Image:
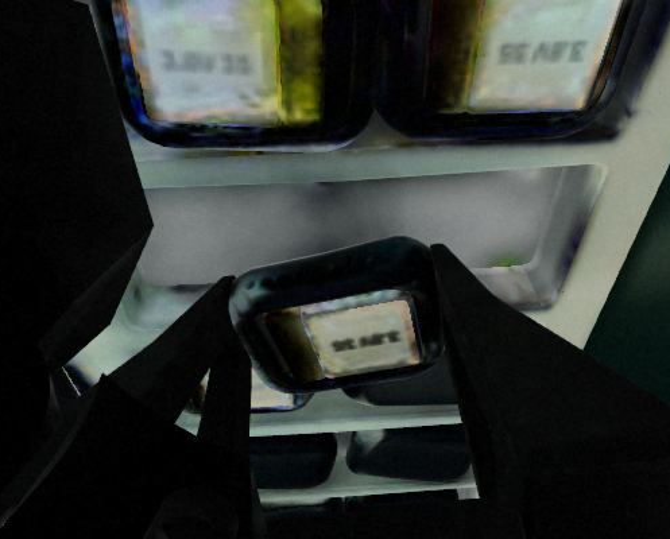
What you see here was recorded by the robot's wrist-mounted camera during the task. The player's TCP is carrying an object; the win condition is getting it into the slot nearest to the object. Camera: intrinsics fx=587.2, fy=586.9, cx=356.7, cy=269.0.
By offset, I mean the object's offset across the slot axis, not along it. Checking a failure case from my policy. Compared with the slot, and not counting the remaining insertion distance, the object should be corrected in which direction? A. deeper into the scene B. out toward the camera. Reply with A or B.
B
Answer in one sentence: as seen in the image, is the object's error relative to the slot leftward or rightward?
Its error is leftward.
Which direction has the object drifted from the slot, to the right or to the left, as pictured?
It has drifted to the left.
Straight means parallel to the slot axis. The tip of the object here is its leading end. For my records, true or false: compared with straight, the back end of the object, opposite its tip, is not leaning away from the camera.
True
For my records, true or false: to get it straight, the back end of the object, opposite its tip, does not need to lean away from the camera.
False
